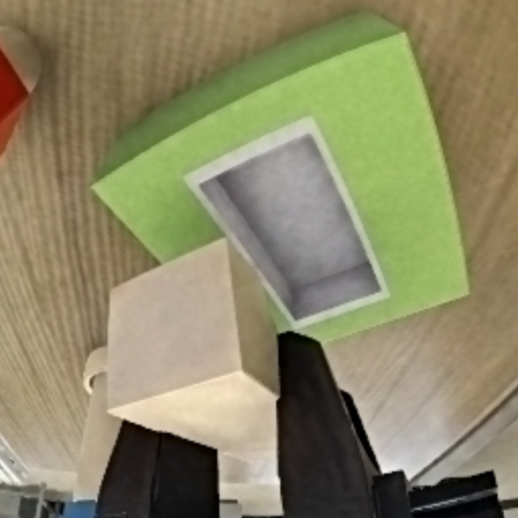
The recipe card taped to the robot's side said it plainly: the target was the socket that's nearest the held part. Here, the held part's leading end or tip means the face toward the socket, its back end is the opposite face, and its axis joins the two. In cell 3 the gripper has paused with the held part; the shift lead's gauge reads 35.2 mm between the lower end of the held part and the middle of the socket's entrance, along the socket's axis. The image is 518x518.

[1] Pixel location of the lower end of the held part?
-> (234, 325)
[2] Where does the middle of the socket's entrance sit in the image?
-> (302, 242)
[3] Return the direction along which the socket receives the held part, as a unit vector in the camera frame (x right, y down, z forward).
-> [-0.02, -0.80, 0.59]
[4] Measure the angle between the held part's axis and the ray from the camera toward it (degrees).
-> 59.6°
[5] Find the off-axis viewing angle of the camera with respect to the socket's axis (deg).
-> 39.1°
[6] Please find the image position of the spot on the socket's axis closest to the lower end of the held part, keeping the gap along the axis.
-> (316, 326)
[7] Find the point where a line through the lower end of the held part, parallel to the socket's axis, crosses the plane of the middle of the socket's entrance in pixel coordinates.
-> (234, 241)
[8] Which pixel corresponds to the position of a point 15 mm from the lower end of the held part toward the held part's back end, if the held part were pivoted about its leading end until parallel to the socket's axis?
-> (234, 373)
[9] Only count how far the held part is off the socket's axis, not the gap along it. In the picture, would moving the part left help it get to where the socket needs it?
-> No
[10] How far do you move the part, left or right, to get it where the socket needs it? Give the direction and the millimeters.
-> 21.4 mm right
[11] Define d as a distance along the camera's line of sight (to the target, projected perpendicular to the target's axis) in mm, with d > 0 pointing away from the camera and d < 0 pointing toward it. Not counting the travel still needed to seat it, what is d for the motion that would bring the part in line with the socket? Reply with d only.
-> 2.8
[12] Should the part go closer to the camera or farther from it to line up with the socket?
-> Farther
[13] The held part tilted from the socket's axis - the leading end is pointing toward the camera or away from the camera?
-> toward
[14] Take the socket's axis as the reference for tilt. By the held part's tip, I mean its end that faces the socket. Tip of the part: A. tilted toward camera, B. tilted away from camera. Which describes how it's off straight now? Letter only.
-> A
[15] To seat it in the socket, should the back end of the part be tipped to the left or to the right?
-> left
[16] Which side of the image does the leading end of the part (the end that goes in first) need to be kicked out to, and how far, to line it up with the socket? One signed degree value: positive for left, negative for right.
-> -3.8°
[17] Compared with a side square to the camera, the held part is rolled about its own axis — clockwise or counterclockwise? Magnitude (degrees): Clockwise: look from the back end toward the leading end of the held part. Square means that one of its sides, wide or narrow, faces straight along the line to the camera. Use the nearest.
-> counterclockwise, 24.8°
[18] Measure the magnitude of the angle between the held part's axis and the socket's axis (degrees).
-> 11.1°
